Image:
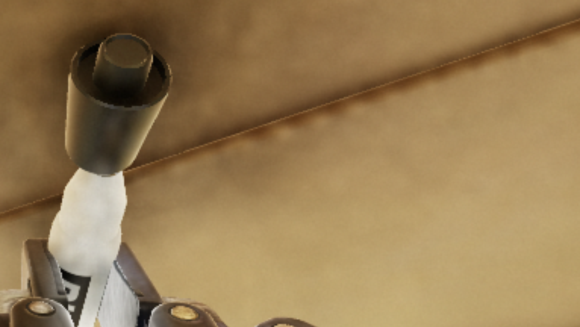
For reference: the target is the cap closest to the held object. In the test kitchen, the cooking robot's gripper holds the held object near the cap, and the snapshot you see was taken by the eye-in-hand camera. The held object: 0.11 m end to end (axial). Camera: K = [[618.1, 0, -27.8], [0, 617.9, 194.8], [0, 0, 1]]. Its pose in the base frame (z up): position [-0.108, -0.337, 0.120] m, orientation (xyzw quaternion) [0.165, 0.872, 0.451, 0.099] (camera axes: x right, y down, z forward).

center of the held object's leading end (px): (103, 164)
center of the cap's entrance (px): (100, 147)
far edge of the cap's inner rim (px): (107, 122)
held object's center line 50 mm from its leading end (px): (69, 299)
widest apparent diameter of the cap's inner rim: 69 px
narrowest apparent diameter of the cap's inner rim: 52 px
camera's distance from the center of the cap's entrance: 13.8 cm
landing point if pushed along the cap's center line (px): (106, 154)
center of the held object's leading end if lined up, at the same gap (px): (97, 156)
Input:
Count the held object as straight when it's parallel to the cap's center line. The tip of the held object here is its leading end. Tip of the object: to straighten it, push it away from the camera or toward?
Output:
Toward
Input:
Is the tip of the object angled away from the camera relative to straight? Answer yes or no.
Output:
yes
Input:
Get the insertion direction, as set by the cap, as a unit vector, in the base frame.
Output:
[-0.38, -0.93, 0.01]
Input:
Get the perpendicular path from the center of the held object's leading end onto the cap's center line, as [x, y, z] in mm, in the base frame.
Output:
[1.0, -0.4, -2.1]
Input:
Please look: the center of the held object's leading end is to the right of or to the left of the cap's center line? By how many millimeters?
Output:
right, 1.6 mm
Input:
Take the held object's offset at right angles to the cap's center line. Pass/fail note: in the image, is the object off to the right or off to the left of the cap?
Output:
Off to the right
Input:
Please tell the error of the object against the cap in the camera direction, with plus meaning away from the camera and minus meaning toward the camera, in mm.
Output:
-1.7 mm
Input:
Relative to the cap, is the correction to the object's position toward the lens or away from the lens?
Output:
Away from the lens
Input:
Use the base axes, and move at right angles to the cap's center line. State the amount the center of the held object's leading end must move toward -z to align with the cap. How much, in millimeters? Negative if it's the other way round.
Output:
2.1
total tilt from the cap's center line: 11°
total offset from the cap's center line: 2.3 mm
